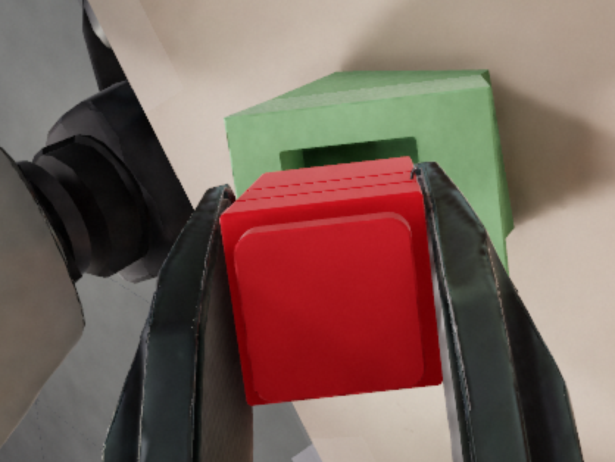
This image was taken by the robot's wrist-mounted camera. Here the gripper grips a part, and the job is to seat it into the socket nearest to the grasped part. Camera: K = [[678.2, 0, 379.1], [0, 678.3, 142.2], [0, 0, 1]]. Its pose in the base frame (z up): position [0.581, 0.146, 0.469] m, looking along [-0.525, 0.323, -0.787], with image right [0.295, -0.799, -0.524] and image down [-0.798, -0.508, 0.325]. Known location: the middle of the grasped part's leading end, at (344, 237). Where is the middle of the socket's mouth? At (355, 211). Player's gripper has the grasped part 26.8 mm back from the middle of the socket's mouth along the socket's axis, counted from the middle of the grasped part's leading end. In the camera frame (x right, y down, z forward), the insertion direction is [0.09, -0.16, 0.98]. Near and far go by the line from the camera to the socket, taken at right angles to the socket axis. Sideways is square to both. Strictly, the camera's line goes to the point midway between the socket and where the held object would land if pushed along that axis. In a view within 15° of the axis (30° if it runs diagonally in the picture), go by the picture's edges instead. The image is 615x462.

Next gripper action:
Tilt the part's rear end 4° left and 4° away from the camera, pivoting on its leading end. Shift the part 1.8 mm away from the camera. Then slide it straight in.
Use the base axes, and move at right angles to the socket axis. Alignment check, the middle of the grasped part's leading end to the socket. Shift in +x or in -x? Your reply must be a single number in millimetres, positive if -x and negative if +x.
+1.6
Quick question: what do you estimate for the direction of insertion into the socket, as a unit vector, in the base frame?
[-0.36, 0.32, -0.87]
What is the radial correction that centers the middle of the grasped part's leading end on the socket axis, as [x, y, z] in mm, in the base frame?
[-1.6, 0.4, 0.8]
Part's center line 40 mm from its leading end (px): (332, 306)
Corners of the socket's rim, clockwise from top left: (278, 151), (415, 136), (432, 270), (298, 282)
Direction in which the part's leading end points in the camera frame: [0.00, -0.12, 0.99]
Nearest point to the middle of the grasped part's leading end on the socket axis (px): (339, 243)
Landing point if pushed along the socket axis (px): (360, 206)
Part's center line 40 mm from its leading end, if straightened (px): (307, 314)
